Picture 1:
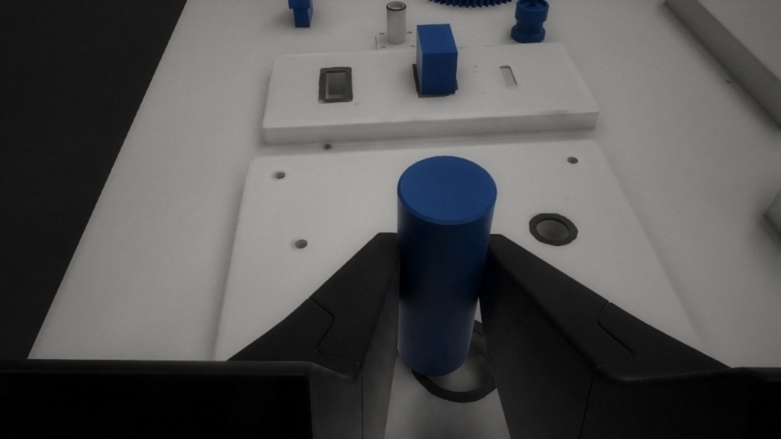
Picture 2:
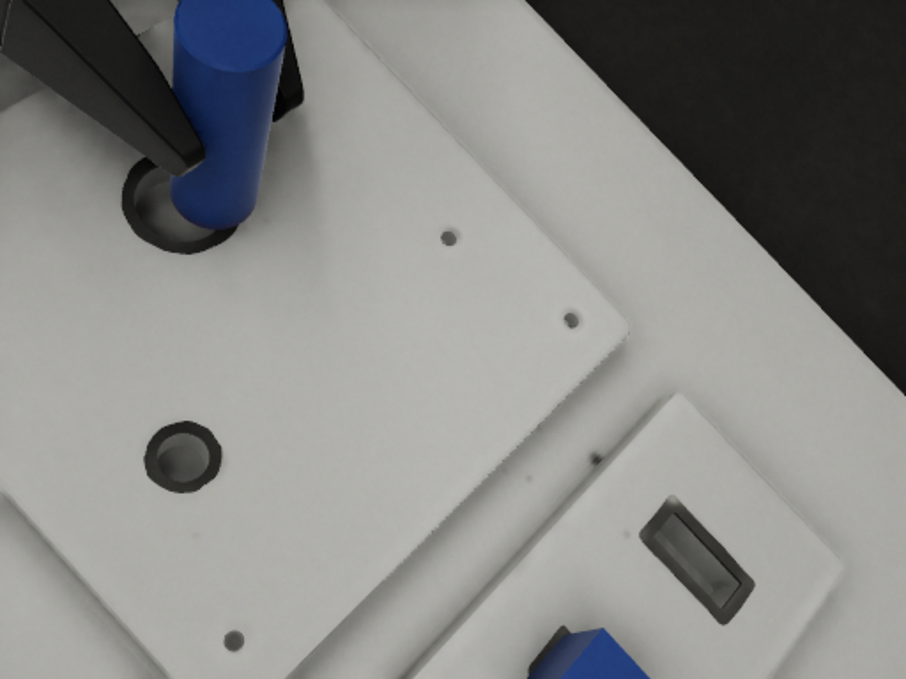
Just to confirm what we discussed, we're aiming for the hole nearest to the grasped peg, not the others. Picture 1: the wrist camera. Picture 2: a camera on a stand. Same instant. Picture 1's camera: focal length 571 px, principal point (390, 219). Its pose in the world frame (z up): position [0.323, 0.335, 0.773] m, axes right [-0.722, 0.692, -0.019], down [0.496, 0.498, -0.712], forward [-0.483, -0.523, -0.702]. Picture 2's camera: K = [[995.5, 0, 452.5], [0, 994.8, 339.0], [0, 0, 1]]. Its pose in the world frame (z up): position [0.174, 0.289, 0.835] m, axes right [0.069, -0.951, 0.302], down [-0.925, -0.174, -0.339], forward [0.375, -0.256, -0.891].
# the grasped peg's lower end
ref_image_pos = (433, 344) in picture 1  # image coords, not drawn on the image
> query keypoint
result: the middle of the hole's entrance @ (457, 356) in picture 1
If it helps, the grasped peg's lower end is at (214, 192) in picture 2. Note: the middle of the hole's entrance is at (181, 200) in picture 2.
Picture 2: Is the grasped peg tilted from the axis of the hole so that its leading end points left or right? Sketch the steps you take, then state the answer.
Leading end at (214, 192)
30 mm back along its center line: (224, 100)
If it were straight, that would be at (230, 106)
The difference has a component of 6.9 px left
At about 6.36 px/mm, that's 6.9 / 6.36 = 1.1 mm
Its top leans asin(1.1 / 30) = 2° that way, so its leading end points right
Answer: right

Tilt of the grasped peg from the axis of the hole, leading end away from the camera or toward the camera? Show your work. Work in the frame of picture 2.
Leading end at (214, 192)
30 mm back along its center line: (224, 100)
If it were straight, that would be at (230, 106)
The difference has a component of 4.1 px away from the camera
At about 5.23 px/mm, that's 4.1 / 5.23 = 0.8 mm
Its top leans asin(0.8 / 30) = 2° that way, so its leading end points toward the camera
Answer: toward

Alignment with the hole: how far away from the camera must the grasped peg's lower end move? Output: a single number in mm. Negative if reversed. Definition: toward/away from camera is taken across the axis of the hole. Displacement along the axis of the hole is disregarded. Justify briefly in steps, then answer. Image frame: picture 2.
Picture 2: leading end at (214, 192), hole at (181, 200)
Picture 1: leading end at (433, 344), hole at (457, 356)
Let g be the gap along the axis, d the offset away from picture 2's camera, and s the offset to the right in picture 2
s ≈ 5.6 mm
In picture 2 it looks 2.4 mm out along the axis: 0.46 g + 0.89 d - 0.03 s = 2.4
In picture 1 it looks 1.9 mm out along the axis: 0.53 g - 0.7 d + 0.47 s = 1.9
Solving: g = 1.4 mm, d = 2.1 mm
Answer: -2.1
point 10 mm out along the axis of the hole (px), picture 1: (460, 331)
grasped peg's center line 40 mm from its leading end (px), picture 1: (442, 225)
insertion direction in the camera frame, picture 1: [0.02, 0.71, 0.70]
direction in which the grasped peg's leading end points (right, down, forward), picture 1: [0.01, 0.68, 0.73]
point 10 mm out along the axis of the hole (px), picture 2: (185, 175)
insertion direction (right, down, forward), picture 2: [-0.30, 0.34, 0.89]
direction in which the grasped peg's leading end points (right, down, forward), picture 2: [-0.27, 0.37, 0.89]
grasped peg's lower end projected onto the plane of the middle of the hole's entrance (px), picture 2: (213, 196)
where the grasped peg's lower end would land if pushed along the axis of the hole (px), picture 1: (432, 348)
